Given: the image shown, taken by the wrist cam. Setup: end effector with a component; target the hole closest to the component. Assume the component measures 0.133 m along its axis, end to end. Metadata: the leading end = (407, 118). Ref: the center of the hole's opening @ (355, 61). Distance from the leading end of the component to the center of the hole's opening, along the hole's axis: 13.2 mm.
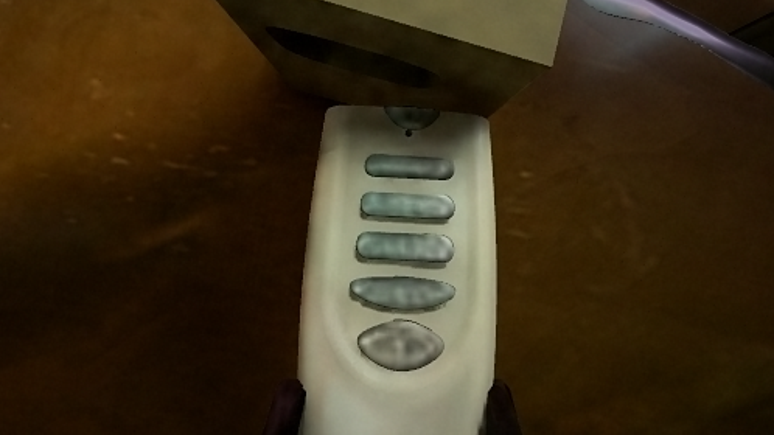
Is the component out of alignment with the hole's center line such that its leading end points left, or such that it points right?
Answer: left

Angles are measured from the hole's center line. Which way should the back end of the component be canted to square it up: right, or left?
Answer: It should be canted left.

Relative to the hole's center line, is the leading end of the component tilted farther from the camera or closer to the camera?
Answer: farther

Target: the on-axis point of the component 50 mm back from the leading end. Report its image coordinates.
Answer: (400, 289)

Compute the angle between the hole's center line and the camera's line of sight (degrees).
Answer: 74 degrees

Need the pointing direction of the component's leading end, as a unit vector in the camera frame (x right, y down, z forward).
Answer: [0.02, -0.96, 0.29]

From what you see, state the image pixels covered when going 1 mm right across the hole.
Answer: 3.3

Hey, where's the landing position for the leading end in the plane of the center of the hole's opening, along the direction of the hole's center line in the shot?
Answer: (418, 78)

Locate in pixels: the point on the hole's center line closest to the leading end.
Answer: (344, 101)
